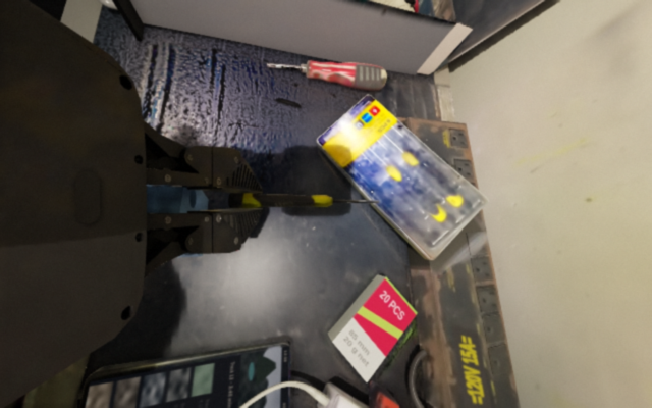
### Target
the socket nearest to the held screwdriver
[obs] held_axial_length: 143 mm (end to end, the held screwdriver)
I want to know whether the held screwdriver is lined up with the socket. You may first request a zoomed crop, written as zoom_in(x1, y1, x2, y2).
zoom_in(170, 110, 300, 240)
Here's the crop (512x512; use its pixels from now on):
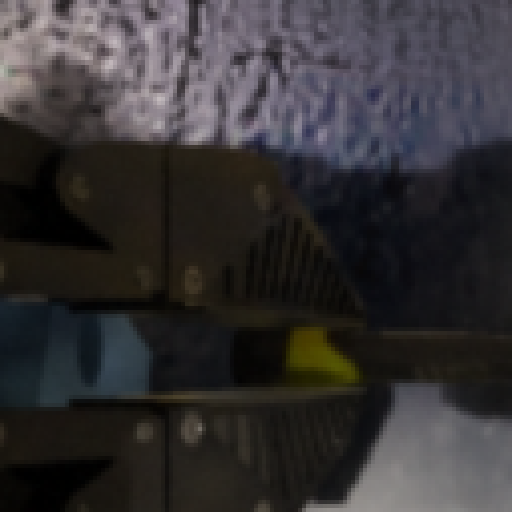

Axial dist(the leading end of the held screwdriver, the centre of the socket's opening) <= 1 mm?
No
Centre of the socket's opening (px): (90, 348)
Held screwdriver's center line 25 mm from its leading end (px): (350, 358)
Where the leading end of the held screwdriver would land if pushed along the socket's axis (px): (84, 356)
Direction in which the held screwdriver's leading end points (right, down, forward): [-0.99, -0.01, -0.14]
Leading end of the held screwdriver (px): (239, 357)

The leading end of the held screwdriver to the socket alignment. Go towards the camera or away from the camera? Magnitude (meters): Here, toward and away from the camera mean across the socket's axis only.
Unclear from this view: probably between 0.0020 m towards and 0.0100 m away. I'd look again from closer, or from another side.

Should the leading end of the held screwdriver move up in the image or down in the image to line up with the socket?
Up
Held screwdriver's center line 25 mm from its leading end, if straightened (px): (351, 358)
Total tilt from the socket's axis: 7°
